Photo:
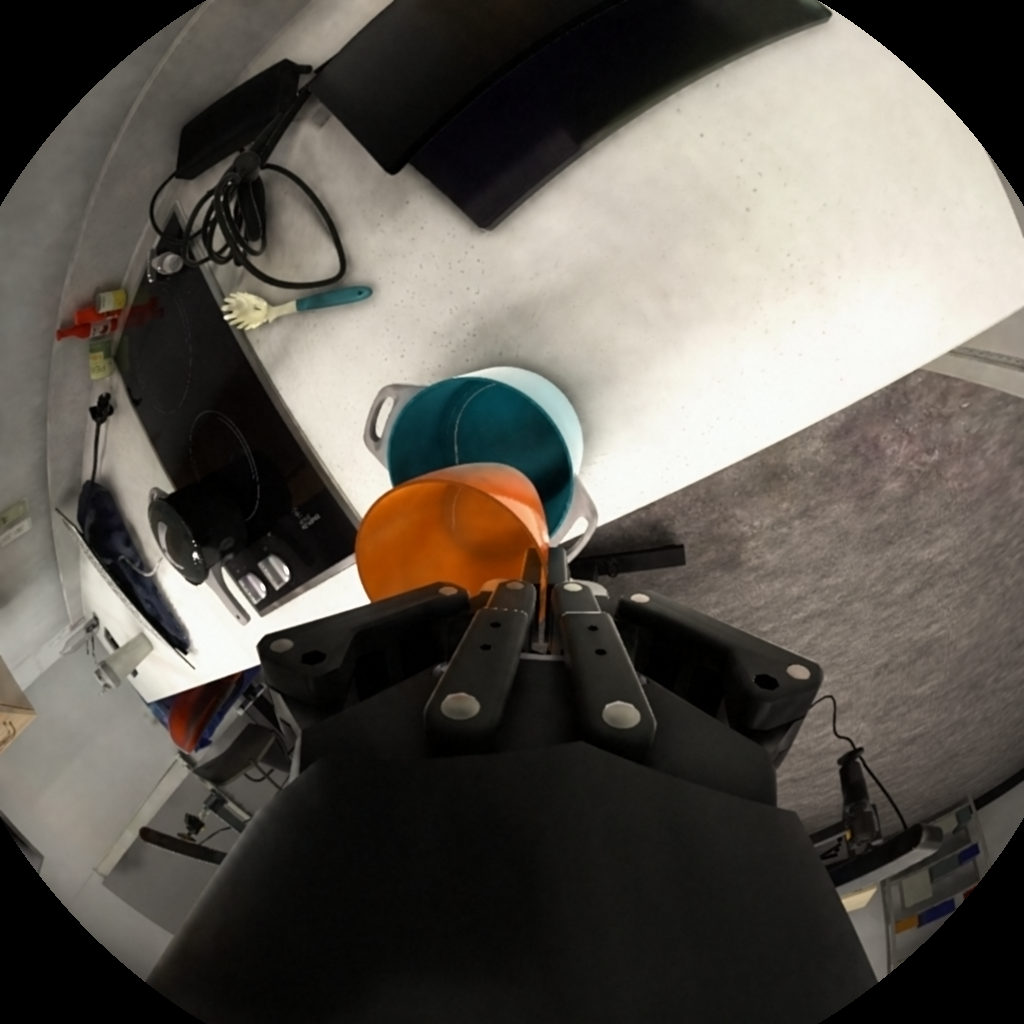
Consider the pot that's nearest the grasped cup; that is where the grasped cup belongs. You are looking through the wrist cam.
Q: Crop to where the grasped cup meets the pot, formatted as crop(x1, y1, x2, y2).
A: crop(360, 300, 730, 670)
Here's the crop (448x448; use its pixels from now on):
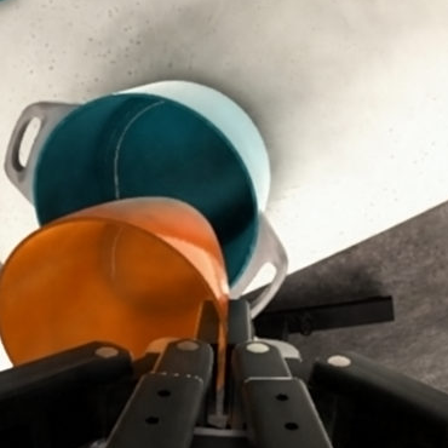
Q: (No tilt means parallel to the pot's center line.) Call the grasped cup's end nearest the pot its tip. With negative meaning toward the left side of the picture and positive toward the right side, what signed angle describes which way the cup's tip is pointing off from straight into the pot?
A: -3°
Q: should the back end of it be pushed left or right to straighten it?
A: left
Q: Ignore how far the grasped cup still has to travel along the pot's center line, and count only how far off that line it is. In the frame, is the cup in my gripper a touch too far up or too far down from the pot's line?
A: down
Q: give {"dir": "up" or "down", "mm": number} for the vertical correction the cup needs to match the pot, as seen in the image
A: {"dir": "up", "mm": 11.5}
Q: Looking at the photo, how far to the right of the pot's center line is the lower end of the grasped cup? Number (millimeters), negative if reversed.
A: 16.5
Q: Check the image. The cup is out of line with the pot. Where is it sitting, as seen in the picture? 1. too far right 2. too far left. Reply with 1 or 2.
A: 1
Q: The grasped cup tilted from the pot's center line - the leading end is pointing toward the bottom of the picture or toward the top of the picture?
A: Down
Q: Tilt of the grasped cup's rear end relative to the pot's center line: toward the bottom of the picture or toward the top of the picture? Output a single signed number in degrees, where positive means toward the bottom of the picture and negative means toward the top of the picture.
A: -5
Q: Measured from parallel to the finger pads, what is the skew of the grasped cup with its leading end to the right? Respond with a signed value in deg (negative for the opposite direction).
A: 7
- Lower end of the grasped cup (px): (164, 249)
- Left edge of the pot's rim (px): (36, 204)
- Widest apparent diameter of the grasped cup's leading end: 110 px
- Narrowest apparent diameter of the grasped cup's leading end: 99 px
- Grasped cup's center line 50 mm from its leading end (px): (130, 297)
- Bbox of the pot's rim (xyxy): [37, 96, 254, 314]
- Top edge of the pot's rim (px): (133, 96)
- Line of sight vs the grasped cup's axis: 25 degrees
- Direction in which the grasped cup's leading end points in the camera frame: [0.21, -0.35, 0.91]
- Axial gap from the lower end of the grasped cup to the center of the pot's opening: 11.0 mm
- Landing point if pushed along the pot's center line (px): (171, 240)
